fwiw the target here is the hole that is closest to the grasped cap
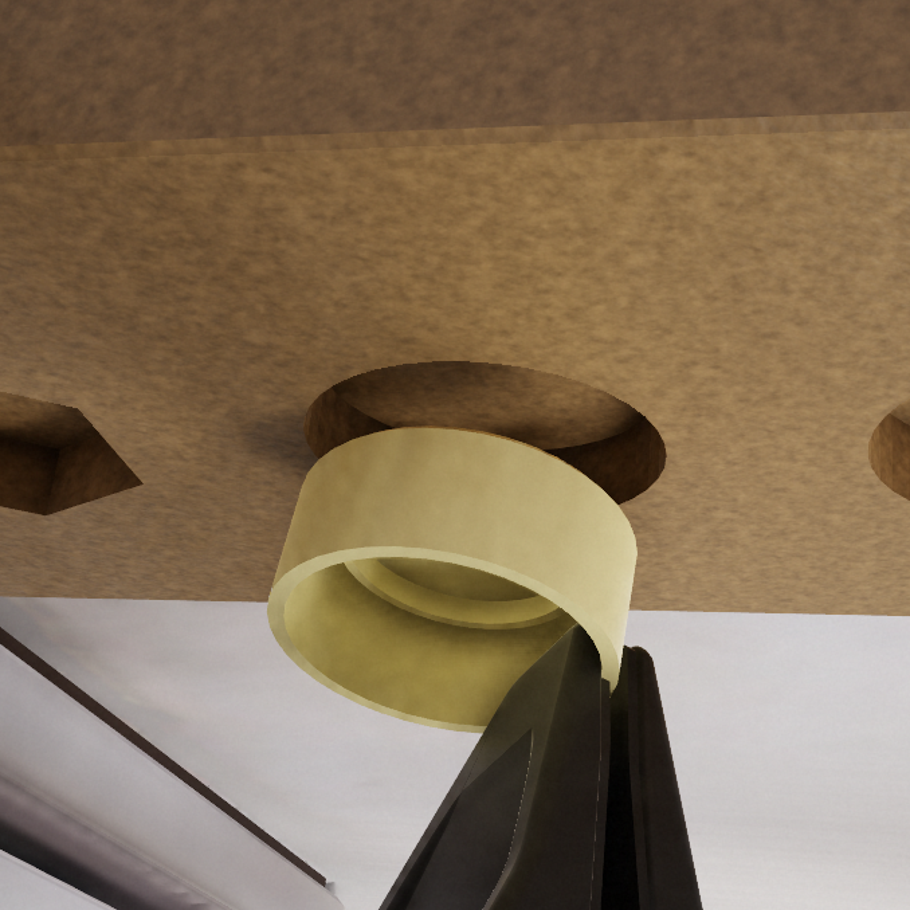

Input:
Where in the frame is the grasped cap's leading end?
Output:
[468, 525]

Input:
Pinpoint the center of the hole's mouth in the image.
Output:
[484, 448]

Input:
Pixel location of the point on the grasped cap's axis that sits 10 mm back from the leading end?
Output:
[448, 618]

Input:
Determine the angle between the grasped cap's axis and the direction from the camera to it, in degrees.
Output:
57°

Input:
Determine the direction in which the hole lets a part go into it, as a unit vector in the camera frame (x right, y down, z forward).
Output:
[0.09, -0.91, 0.41]

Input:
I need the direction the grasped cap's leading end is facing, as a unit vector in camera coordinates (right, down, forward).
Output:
[0.18, -0.80, 0.57]

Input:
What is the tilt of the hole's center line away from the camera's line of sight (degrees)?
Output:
65°

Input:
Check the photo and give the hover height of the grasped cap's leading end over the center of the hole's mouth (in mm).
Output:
6 mm

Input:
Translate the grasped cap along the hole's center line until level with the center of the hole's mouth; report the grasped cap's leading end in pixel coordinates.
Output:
[475, 463]

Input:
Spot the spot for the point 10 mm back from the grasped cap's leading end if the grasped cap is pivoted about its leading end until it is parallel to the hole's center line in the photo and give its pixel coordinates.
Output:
[458, 628]

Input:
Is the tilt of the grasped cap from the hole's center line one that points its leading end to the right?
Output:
yes

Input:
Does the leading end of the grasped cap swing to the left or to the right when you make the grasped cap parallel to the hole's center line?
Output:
left

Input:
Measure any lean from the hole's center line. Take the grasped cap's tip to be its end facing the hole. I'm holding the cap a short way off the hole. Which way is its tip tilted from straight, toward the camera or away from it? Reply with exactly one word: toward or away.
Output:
away

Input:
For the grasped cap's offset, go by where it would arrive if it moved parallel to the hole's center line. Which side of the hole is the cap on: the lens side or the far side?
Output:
the far side

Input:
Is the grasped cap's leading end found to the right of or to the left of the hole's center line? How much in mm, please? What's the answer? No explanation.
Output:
left, 1 mm

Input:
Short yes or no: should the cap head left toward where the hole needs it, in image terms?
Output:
No
